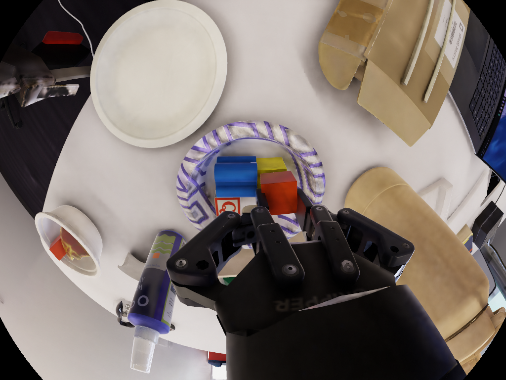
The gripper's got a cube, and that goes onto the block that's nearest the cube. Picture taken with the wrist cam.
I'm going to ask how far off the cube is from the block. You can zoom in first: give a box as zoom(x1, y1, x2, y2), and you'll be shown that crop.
zoom(230, 150, 330, 250)
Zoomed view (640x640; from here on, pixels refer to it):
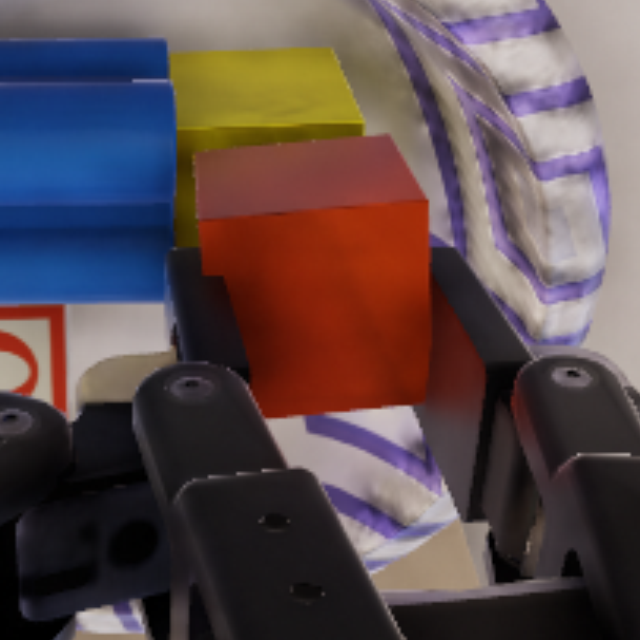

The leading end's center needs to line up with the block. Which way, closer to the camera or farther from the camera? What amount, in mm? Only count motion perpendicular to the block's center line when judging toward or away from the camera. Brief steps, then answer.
Leading end at [299, 234], block at [267, 211]
Gap along the axis ≈ 6.2 mm
Pushed straight on, it lands at [293, 213]
Its miss has a component of 8.8 px farther from the camera
Scale that way ≈ 5.65 px/mm
Offset = 8.8 / 5.65 = 1.6 mm
Answer: 1.6 mm closer

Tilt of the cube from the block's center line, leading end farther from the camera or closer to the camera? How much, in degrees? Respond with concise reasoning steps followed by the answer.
Leading end at [299, 234]
20 mm back along its center line: [313, 288]
If it were straight, that would be at [320, 311]
The difference has a component of 22.2 px closer to the camera
At about 6.1 px/mm, that's 22.2 / 6.1 = 3.6 mm
Its rear end leans asin(3.6 / 20) = 10° that way, so its leading end points farther from the camera
Answer: 10° farther

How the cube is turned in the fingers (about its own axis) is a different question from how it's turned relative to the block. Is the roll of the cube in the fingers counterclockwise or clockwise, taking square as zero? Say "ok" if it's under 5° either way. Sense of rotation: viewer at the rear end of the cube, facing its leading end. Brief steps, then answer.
Across its leading end, its midline runs from [202, 243] to [394, 225]
Square in the fingers, that would run from [202, 232] to [394, 236]
So it's rolled about 7° counterclockwise
Answer: counterclockwise

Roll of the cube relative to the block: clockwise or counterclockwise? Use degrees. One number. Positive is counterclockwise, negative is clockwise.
4

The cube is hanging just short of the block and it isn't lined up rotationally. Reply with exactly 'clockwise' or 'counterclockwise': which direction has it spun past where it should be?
counterclockwise
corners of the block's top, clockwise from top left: [170, 128], [367, 121], [356, 286], [173, 295]
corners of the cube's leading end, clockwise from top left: [193, 150], [390, 132], [397, 313], [210, 331]
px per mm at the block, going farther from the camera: 5.7
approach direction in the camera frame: [-0.04, -0.53, 0.85]
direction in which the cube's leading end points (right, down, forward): [0.02, -0.38, 0.93]
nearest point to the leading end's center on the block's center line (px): [272, 232]
